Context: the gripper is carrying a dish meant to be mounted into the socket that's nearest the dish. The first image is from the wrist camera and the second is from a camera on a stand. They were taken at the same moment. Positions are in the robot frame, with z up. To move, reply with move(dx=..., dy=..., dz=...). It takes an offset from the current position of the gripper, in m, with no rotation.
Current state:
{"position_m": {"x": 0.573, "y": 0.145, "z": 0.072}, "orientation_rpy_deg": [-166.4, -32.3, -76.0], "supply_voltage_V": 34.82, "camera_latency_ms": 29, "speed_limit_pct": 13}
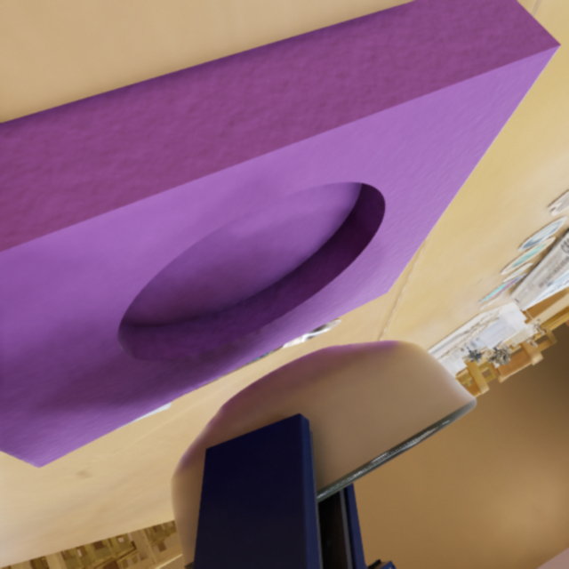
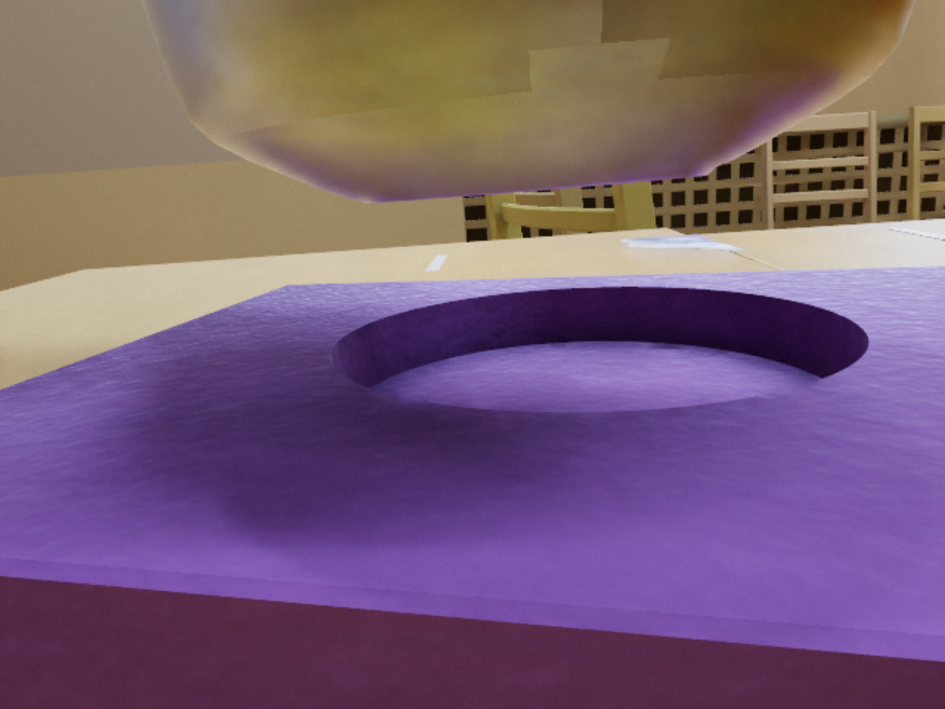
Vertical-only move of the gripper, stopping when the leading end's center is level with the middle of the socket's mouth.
move(dx=0.000, dy=0.000, dz=-0.025)
